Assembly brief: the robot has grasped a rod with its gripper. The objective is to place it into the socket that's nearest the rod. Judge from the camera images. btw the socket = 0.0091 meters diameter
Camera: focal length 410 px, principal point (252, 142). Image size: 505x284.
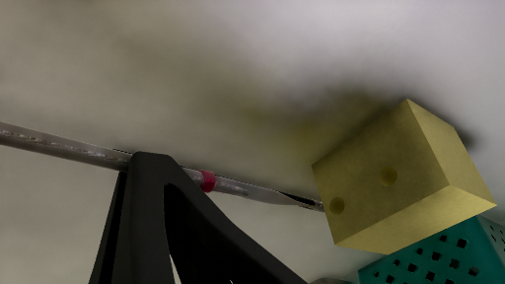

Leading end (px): (322, 209)
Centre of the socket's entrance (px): (336, 205)
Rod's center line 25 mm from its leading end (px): (287, 201)
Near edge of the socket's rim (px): (344, 207)
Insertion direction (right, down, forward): [0.75, 0.26, 0.60]
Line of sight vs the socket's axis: 39 degrees
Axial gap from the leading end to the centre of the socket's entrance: 0.37 cm
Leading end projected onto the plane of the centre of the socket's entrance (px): (327, 210)
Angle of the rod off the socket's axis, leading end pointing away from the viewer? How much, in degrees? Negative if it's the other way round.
1
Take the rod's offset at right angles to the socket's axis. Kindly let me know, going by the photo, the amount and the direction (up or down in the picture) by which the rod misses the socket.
Down, 3.4 mm
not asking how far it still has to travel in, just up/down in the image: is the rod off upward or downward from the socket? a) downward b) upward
a
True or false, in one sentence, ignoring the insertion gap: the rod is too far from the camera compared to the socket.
True, it is too far from the camera.
